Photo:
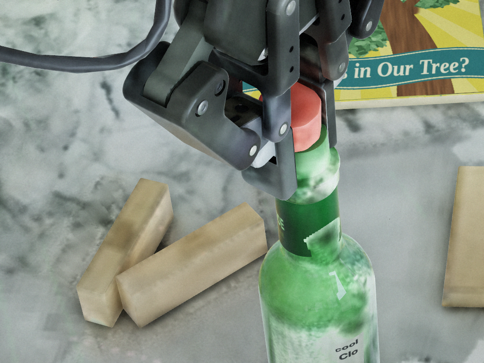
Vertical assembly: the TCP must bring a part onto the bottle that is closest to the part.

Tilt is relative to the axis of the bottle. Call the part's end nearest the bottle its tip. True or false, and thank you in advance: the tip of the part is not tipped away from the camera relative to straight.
False
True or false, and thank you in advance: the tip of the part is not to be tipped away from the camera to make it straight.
True
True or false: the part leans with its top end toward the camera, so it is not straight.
True
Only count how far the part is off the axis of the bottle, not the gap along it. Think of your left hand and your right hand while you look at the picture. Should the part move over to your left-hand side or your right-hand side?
It should move over to the right-hand side.
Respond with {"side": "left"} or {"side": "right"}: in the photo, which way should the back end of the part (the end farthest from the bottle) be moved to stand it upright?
{"side": "left"}
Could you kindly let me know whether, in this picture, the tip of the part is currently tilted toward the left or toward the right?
The tip is tilted toward the left.
